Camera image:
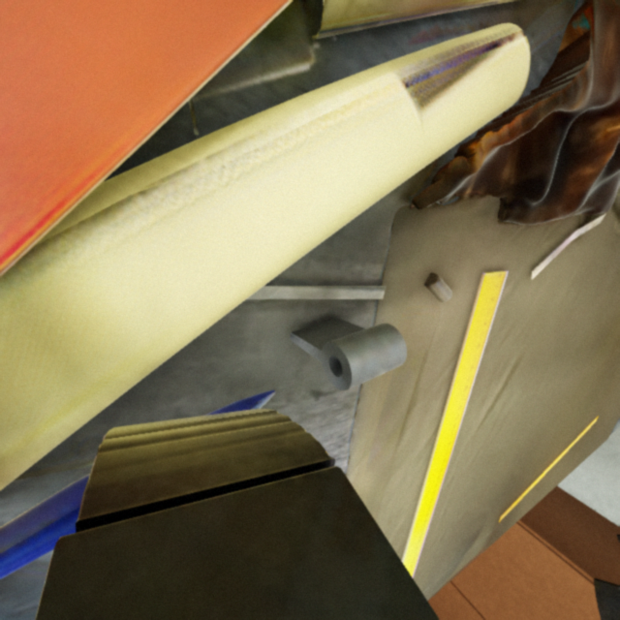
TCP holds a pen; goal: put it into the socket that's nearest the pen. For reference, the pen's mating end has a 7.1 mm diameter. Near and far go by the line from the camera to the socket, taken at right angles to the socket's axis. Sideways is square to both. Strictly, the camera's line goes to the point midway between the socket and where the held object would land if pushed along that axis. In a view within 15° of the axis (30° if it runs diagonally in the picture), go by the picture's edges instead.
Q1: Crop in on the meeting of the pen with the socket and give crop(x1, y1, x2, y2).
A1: crop(220, 290, 380, 450)
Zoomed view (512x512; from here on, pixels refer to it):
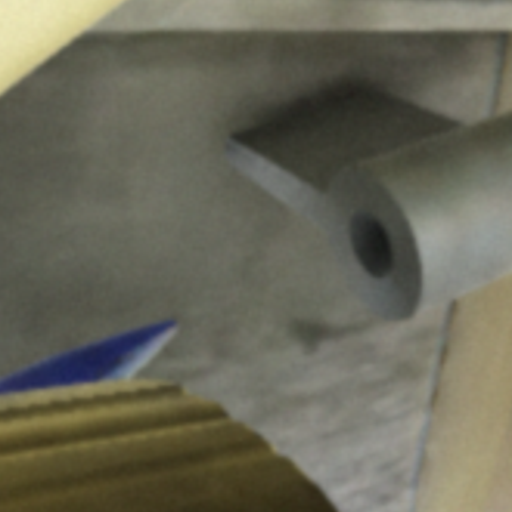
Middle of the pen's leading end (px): x=173, y=325
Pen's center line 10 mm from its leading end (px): x=113, y=360
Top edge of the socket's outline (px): x=357, y=210
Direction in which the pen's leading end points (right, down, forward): [0.52, -0.14, 0.84]
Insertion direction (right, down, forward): [0.84, -0.23, 0.50]
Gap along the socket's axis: 27.3 mm
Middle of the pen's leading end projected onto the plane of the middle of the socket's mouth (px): x=370, y=246
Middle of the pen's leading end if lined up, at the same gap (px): x=173, y=322
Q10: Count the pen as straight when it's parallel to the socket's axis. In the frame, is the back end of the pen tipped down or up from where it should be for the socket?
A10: down
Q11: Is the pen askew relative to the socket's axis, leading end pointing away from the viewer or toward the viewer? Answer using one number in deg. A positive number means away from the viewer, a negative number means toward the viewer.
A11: 27
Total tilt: 28 deg
